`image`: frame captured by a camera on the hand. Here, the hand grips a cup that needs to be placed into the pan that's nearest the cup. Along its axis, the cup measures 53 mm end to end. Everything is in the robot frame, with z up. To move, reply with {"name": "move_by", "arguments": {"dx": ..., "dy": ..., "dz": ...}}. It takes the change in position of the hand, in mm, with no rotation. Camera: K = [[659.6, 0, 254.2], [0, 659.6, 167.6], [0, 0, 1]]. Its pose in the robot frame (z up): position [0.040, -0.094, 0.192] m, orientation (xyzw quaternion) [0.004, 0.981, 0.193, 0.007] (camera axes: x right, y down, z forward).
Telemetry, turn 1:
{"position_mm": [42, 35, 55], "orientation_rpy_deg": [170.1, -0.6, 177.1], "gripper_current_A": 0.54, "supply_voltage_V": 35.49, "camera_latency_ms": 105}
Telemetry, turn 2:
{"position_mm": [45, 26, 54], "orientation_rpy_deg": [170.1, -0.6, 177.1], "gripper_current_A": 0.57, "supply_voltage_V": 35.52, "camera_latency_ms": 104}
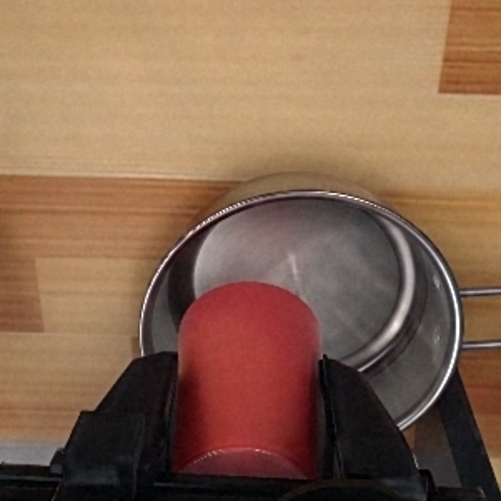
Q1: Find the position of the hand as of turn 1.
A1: [42, 35, 55]
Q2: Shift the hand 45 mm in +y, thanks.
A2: {"name": "move_by", "arguments": {"dx": 0, "dy": 45, "dz": 0}}
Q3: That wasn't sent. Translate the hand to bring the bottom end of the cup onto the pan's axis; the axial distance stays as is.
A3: {"name": "move_by", "arguments": {"dx": -15, "dy": 0, "dz": 0}}
